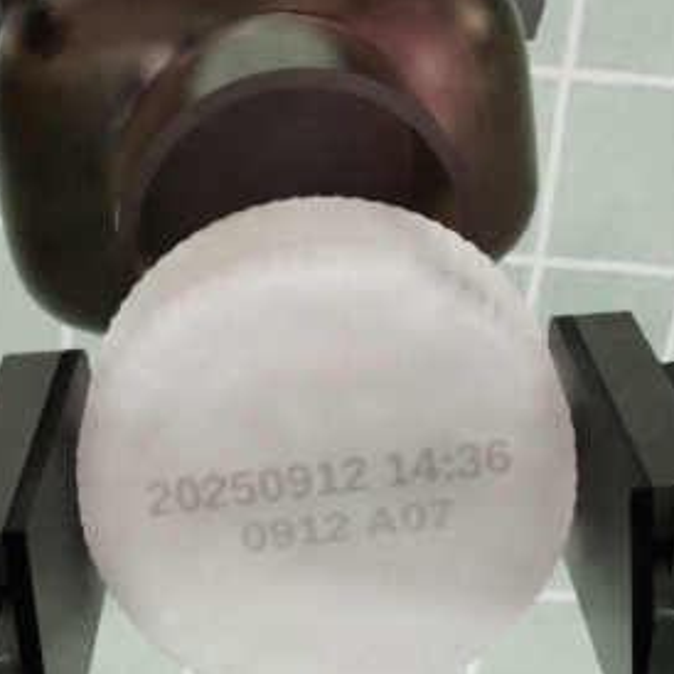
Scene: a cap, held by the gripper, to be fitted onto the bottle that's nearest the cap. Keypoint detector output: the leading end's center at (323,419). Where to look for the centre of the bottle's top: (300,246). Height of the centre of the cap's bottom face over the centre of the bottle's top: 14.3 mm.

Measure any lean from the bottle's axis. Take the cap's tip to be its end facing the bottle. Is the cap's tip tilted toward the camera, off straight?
No.
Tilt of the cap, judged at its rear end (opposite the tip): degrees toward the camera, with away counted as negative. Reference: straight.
2.2°
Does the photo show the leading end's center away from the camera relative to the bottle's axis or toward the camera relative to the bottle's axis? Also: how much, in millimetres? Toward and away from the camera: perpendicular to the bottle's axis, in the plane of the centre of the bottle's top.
Away, 11.1 mm
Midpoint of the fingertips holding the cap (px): (326,458)
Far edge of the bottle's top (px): (347,407)
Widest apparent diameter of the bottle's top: 367 px
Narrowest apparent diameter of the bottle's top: 344 px
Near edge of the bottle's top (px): (249,73)
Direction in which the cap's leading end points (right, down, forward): [-0.03, -0.32, 0.95]
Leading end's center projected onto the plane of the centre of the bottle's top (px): (306,358)
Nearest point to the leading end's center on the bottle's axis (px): (317,299)
